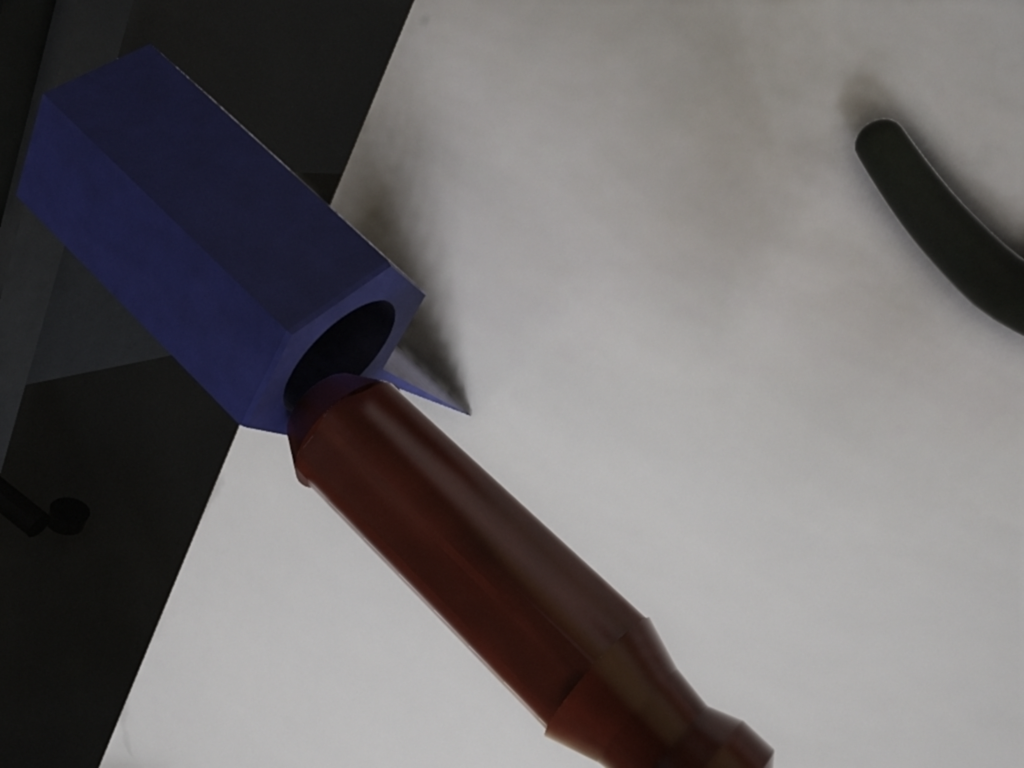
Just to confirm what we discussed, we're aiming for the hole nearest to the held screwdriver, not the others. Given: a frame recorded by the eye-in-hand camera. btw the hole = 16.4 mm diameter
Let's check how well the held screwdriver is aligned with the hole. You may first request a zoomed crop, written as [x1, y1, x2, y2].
[130, 170, 620, 660]
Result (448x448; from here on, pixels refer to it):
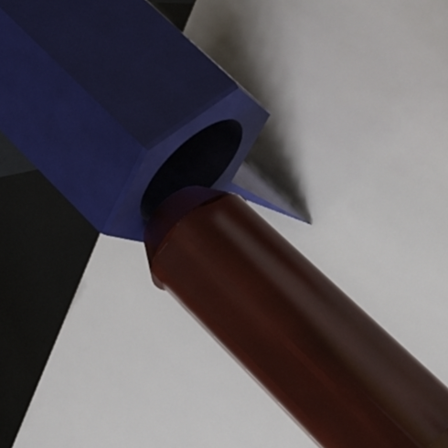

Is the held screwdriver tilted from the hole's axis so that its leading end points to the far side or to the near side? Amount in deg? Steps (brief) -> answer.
If it were straight, the held screwdriver would be seen about 69° from end-on
It's seen about 58° from end-on
Its tail end leans 69 - 58 = 11° to the near side, so its leading end points to the far side
So: 11° to the far side

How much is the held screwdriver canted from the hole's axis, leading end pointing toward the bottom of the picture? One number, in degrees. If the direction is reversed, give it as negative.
1

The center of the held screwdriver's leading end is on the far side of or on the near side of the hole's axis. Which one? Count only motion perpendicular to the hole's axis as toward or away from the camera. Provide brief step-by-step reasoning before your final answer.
Leading end at (171,213), hole at (193,171)
Gap along the axis ≈ 1.0 mm
Pushed straight in, it lands at (166,208)
Its miss has a component of 7.8 px to the far side
Scale that way ≈ 3.04 px/mm
Offset = 7.8 / 3.04 = 2.6 mm
So: far side
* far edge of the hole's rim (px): (208,189)
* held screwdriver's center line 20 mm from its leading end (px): (279,318)
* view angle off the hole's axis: 68°
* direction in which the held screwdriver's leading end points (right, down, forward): [-0.70, -0.59, 0.40]
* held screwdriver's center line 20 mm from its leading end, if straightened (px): (284,325)
